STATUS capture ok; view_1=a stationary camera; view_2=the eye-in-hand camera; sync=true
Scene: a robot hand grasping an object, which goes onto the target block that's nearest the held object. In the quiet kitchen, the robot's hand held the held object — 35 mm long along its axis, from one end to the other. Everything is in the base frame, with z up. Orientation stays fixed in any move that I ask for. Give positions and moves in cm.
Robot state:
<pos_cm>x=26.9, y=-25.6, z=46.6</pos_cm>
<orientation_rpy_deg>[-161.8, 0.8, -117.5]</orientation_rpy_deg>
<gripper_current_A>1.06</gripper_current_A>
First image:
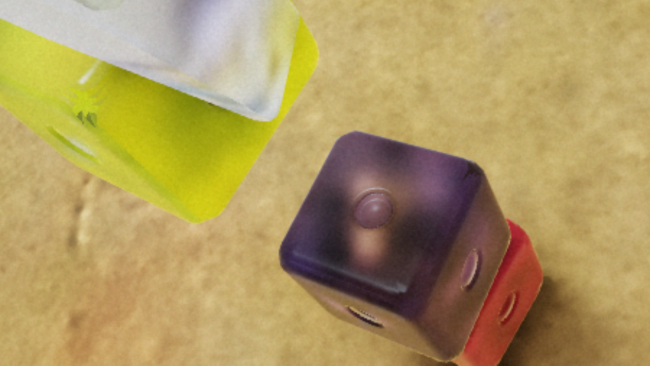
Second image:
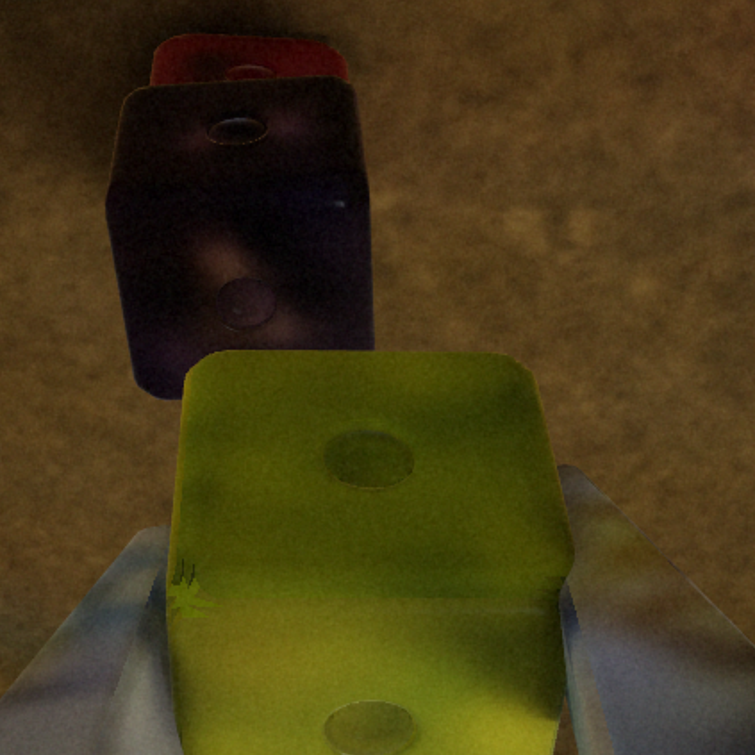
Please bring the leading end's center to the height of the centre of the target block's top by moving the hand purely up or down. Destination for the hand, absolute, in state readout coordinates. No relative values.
x=26.9, y=-25.6, z=42.0

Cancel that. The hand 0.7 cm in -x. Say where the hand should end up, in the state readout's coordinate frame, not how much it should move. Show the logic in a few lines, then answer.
Now at x=26.9, y=-25.6, z=46.6
Move by x=-0.7, y=0.0, z=0.0
x: 26.9 - 0.7 = 26.2
y: -25.6 + 0.0 = -25.6
z: 46.6 + 0.0 = 46.6
So: x=26.2, y=-25.6, z=46.6

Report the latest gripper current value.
1.06 A
